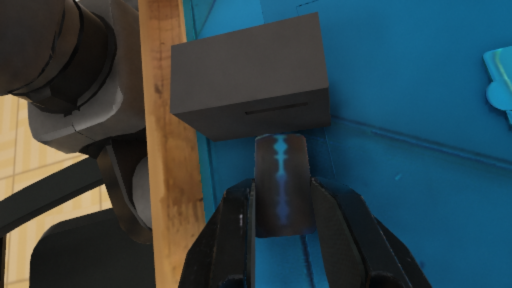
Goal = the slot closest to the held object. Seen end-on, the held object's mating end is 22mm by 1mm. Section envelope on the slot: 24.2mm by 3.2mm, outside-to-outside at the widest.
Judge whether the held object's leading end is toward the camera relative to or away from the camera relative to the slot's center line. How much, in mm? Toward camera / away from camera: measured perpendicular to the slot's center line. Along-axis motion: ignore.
Away, 11 mm
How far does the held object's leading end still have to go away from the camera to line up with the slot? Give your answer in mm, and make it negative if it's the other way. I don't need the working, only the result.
-11
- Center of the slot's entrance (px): [276, 108]
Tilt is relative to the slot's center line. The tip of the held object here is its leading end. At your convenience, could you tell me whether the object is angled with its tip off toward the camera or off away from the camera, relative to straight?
Away
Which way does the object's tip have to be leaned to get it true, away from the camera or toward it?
Toward
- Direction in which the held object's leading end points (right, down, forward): [0.00, -0.91, 0.42]
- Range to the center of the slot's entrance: 11.2 cm
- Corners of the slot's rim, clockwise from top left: [244, 112], [307, 101], [308, 105], [246, 115]
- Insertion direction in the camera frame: [-0.06, -0.96, 0.28]
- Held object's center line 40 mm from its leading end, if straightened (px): [289, 235]
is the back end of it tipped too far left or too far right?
left
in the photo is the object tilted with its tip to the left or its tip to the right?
right
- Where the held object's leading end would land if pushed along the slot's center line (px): [278, 118]
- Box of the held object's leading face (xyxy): [256, 133, 304, 134]
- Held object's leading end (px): [280, 134]
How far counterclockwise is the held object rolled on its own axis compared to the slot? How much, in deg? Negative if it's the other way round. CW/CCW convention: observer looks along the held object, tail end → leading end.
-14
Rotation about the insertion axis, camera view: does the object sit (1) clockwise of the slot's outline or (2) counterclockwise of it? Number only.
1
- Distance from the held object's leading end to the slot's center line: 11 mm
